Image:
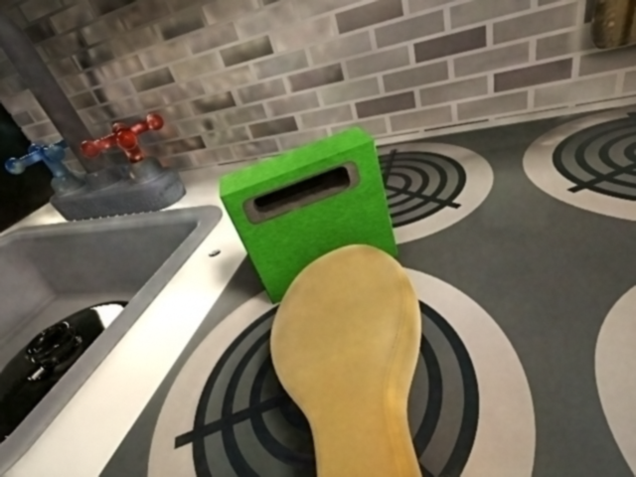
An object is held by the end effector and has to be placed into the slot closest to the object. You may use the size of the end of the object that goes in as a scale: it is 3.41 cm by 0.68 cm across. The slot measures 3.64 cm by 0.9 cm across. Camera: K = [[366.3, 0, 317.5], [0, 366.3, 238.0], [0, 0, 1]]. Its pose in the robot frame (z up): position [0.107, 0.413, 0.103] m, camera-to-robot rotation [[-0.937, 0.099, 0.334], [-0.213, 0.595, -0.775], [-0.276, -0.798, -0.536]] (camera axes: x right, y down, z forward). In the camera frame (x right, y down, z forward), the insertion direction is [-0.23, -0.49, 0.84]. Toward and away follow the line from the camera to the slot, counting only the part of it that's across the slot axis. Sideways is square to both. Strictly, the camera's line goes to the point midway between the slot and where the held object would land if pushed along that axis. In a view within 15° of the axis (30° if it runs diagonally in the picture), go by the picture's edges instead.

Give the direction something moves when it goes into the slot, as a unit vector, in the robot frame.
[0.45, -0.89, 0.00]

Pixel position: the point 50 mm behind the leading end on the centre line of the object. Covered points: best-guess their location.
(353, 384)

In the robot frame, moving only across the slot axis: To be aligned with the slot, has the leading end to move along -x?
No

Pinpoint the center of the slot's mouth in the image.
(302, 193)

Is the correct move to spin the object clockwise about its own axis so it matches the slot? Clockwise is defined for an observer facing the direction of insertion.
Yes

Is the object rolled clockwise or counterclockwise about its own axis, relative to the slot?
Counterclockwise

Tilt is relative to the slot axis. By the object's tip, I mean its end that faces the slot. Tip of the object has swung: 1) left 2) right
2

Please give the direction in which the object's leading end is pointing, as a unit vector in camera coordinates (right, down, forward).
[-0.07, -0.56, 0.82]

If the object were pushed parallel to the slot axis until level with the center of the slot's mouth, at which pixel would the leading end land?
(319, 231)

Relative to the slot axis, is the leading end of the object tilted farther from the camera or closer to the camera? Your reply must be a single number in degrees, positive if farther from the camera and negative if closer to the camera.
-1

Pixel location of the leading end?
(331, 256)

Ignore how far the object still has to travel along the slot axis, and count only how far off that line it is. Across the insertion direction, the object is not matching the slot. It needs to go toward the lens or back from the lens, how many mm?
Toward the lens, 17.9 mm.

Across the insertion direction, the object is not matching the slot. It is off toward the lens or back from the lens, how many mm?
Back from the lens, 17.9 mm.
